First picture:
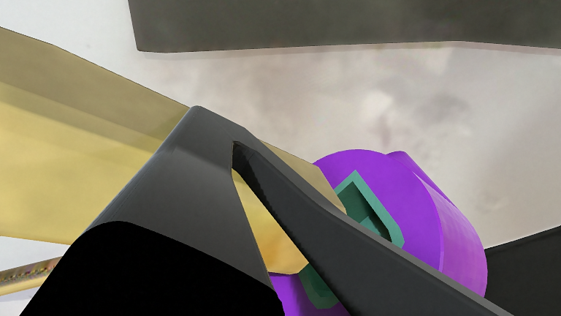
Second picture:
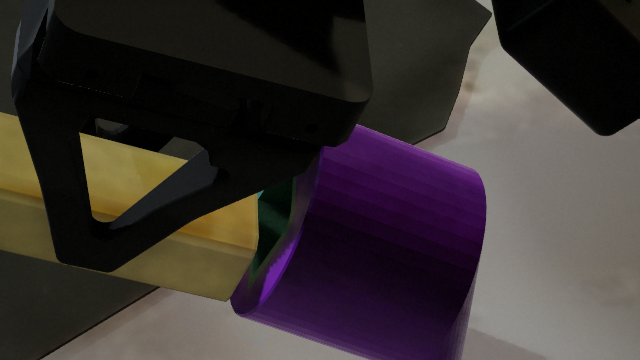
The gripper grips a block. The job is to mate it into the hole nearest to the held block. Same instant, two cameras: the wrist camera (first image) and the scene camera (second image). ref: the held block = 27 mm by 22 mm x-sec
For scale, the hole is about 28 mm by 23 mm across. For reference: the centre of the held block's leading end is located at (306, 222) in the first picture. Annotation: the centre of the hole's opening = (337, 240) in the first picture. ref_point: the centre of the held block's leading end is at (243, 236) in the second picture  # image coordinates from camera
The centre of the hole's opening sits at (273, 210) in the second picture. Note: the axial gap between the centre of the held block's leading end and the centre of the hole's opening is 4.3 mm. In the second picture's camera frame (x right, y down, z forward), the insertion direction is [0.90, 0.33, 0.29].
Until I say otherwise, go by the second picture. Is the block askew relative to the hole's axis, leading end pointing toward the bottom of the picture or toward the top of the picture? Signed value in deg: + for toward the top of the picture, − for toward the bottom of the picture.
5

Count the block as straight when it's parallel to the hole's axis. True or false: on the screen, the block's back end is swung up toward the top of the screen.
False

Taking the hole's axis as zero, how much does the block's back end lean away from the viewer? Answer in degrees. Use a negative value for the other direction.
-1

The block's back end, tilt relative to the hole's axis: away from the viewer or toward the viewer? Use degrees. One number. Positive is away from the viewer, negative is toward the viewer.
-1

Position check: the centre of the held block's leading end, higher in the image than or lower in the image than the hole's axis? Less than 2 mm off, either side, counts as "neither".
Lower

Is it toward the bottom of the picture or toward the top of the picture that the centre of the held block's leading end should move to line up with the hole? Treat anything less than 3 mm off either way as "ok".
Up

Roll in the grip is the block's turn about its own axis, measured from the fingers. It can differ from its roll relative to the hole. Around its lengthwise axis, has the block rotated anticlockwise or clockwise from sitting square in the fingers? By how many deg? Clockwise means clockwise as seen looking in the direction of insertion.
1 deg clockwise

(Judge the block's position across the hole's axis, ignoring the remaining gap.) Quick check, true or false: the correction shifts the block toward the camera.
True

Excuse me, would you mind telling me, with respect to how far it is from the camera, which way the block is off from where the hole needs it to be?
Too far from the camera
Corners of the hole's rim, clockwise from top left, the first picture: (289, 237), (352, 180), (398, 244), (320, 304)
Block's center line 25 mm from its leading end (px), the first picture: (240, 203)
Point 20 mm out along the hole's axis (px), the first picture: (294, 227)
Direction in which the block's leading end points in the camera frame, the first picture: [0.72, 0.32, 0.61]
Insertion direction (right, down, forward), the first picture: [0.65, 0.34, 0.68]
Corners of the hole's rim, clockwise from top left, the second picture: (294, 144), (290, 222), (251, 277), (257, 199)
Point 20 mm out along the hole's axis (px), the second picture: (202, 185)
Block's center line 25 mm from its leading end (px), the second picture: (151, 214)
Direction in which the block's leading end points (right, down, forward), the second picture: [0.92, 0.24, 0.32]
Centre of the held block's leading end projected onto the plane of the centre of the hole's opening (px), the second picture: (258, 242)
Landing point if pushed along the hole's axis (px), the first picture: (314, 225)
